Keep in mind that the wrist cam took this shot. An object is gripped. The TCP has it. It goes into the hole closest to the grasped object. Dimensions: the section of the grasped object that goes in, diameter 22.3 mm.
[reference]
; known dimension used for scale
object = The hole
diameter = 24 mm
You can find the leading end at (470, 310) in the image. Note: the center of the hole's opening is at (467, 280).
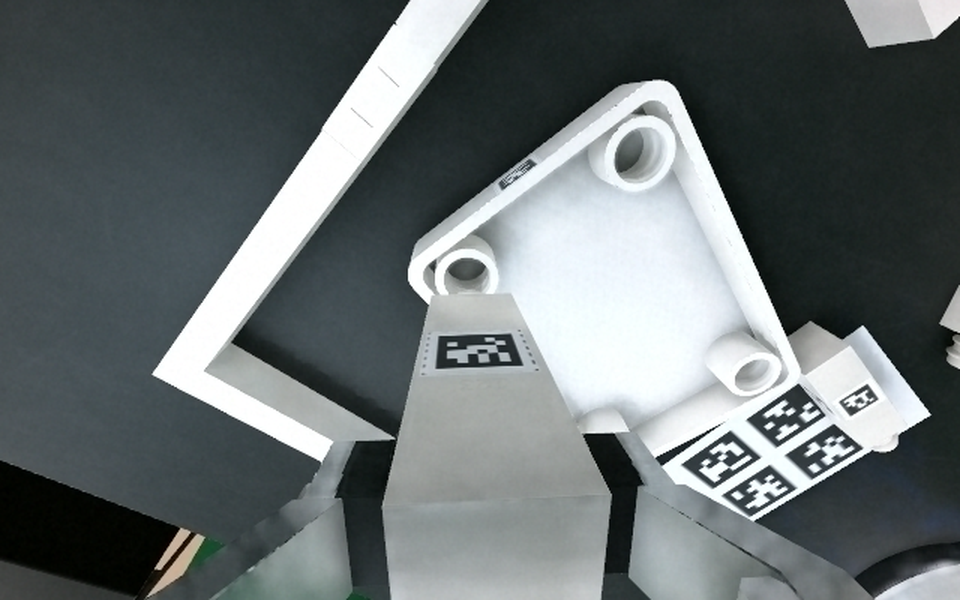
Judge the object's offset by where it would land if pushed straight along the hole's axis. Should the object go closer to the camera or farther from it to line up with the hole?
Closer

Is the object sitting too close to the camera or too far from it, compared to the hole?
Too far

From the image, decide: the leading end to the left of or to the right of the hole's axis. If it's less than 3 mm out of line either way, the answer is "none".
none

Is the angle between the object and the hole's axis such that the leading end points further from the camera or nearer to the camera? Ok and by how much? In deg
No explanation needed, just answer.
10° further

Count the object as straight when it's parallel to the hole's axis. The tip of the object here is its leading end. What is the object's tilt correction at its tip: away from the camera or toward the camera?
The tip needs 10° toward the camera.

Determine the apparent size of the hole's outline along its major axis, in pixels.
47

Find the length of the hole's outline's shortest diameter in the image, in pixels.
43

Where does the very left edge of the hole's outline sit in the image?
(443, 281)

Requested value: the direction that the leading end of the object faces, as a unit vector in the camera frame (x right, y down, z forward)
[-0.06, -0.28, 0.96]

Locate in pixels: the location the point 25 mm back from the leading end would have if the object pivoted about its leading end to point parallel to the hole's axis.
(472, 340)
